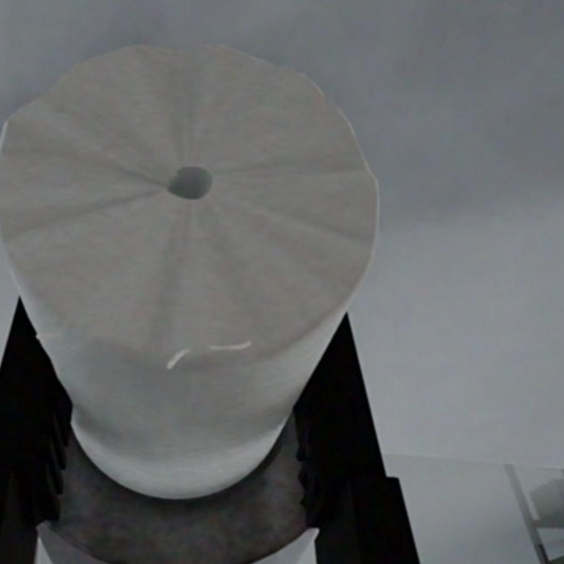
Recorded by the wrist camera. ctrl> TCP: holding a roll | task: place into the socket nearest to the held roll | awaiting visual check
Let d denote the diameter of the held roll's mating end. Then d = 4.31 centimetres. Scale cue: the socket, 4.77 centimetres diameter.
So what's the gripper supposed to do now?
Swing the roll's rear end 9.0° further from the camera, pivoting on its leading end. Shift the roll 2.3 mm further from the camera. Then guide it straight in.
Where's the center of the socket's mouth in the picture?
[177, 389]
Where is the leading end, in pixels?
[176, 389]
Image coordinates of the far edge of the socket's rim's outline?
[181, 296]
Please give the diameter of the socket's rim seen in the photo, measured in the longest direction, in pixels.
234 px
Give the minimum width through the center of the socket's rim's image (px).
205 px
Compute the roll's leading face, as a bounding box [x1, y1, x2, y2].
[67, 293, 284, 499]
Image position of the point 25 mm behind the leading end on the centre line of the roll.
[179, 338]
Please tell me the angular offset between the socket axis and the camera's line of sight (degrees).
29.0°
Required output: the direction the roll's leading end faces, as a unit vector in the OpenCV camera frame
[-0.01, 0.42, 0.91]
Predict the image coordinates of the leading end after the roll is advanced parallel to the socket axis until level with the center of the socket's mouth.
[176, 399]
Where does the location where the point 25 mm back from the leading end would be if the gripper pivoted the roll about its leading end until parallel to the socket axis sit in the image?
[178, 317]
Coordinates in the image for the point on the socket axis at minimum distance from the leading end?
[178, 379]
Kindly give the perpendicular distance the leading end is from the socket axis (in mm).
2.3 mm
